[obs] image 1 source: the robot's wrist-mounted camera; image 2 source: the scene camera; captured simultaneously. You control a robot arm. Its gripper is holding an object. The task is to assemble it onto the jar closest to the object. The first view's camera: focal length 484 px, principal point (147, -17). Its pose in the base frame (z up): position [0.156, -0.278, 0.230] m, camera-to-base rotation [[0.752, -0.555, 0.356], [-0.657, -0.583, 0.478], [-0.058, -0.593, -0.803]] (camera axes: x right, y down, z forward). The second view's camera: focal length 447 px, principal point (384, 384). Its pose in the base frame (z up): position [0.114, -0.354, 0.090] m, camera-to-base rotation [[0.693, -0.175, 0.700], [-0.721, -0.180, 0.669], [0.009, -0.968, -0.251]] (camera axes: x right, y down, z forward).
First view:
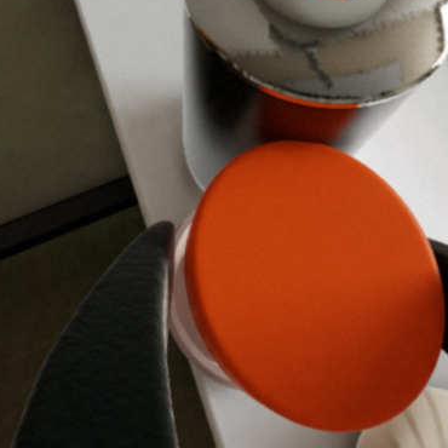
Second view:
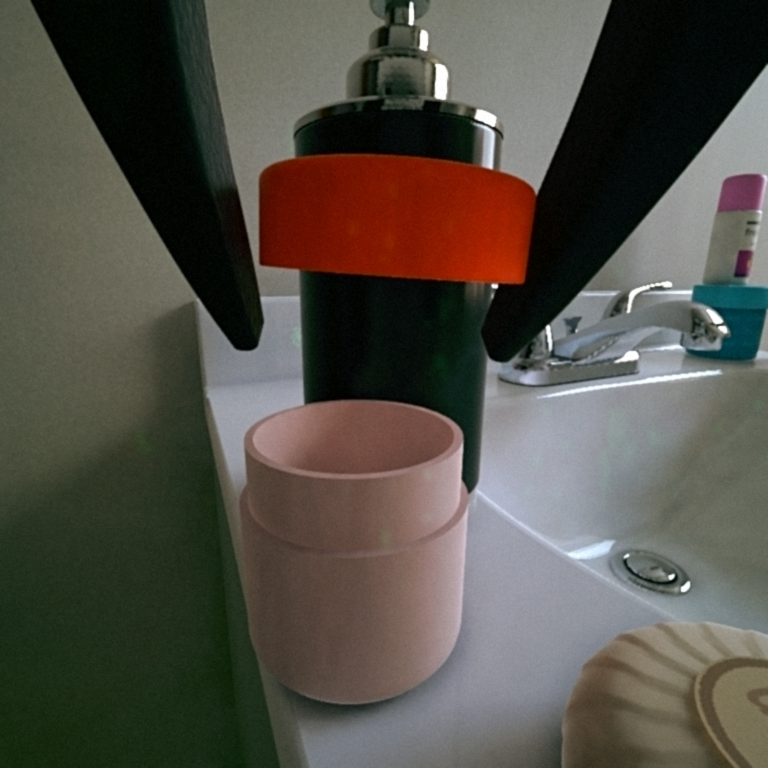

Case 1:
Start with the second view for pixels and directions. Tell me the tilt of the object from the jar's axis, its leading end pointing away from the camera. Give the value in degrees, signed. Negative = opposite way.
0
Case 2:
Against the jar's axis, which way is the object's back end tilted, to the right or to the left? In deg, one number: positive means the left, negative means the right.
-3
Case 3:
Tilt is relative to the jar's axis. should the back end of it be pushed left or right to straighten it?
left
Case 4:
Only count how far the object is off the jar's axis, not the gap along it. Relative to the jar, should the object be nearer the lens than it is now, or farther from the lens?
Farther
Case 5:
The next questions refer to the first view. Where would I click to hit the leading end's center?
(295, 272)
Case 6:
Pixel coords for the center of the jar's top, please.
(246, 281)
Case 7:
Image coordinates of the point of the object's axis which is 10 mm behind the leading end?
(305, 267)
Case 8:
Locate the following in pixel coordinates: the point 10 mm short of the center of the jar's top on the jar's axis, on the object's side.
(249, 277)
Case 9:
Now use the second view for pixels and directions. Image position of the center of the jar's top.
(355, 430)
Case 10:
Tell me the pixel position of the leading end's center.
(391, 274)
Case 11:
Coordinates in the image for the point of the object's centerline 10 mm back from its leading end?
(395, 225)
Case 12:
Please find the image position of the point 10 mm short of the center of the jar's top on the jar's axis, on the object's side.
(354, 389)
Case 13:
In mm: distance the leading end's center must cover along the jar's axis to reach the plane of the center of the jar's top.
35.9 mm
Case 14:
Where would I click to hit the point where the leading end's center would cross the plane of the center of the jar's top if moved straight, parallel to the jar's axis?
(389, 431)
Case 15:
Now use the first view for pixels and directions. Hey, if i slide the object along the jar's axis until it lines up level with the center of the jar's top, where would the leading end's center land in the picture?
(273, 285)
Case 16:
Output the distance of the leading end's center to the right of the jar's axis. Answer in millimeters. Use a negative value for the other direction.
+8.1
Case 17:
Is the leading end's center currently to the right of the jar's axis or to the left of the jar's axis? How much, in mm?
8.1 mm right
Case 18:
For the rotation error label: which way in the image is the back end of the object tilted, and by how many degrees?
Right, 3°
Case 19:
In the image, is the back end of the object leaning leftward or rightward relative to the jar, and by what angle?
Rightward, 3°
